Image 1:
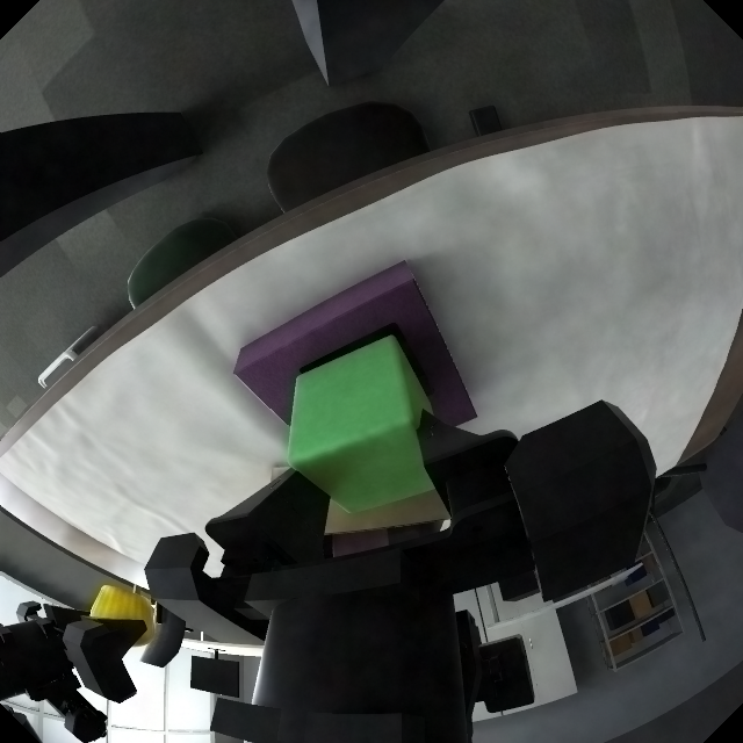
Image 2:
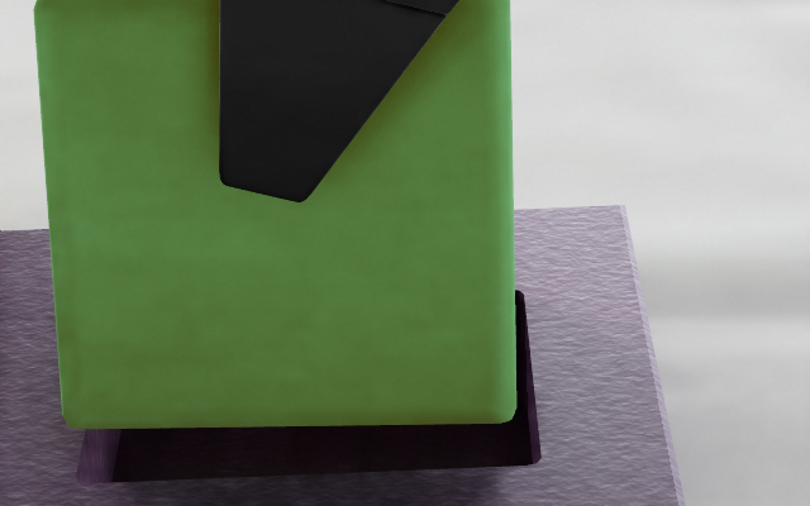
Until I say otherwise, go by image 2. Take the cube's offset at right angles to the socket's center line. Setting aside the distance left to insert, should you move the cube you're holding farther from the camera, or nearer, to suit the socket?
Nearer
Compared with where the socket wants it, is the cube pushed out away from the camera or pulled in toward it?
Pushed out
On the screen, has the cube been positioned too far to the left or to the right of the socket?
It has been positioned too far to the left.
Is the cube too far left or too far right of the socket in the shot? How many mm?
Left, 1.3 mm
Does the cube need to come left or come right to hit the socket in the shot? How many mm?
Right, 1.3 mm
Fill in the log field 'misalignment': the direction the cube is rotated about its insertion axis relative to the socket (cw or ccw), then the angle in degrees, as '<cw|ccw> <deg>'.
cw 2
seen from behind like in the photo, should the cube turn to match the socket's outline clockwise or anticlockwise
anticlockwise
